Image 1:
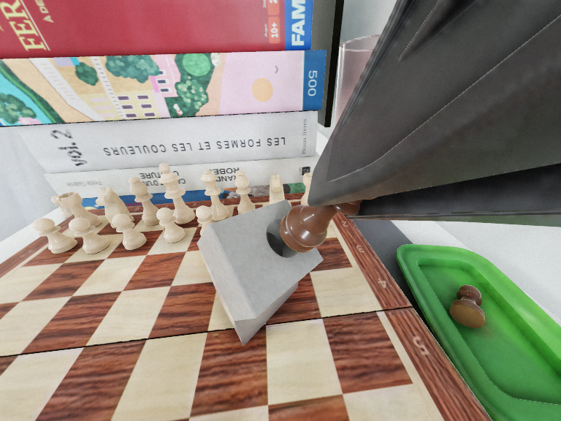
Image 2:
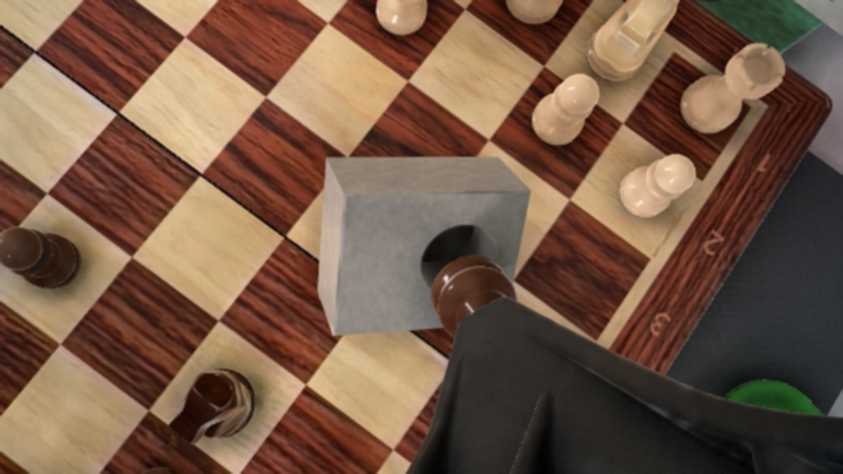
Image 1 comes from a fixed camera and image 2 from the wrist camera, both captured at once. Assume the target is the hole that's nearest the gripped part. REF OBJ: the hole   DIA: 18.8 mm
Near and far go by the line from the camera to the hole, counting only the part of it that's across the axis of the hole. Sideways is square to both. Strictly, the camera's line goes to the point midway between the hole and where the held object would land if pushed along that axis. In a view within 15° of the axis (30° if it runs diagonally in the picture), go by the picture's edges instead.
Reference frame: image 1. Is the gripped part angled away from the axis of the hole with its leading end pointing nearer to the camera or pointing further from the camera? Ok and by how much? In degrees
4° further
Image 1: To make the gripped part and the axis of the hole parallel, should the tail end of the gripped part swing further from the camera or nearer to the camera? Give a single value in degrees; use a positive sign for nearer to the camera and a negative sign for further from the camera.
-4
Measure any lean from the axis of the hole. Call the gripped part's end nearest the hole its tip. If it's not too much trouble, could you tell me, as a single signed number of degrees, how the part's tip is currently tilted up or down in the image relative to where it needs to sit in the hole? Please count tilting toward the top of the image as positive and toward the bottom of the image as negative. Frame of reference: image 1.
-5°
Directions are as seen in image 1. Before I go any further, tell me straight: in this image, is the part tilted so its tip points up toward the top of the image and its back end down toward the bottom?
No
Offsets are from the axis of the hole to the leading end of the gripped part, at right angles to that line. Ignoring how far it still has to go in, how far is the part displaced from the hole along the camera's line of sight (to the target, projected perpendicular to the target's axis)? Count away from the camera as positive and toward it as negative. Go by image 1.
-1 mm
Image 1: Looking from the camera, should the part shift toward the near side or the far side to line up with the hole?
Far side
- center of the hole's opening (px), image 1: [284, 237]
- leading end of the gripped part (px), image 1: [298, 232]
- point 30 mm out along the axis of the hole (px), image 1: [332, 205]
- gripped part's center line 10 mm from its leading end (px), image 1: [312, 220]
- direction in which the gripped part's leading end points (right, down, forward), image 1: [-0.44, 0.52, 0.73]
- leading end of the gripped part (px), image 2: [468, 290]
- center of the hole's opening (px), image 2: [459, 260]
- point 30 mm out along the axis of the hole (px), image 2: [509, 335]
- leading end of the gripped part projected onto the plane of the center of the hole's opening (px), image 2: [453, 267]
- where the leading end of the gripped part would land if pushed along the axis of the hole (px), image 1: [284, 241]
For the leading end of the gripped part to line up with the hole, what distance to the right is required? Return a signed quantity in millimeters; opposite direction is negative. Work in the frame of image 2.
2
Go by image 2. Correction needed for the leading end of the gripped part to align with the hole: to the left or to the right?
right
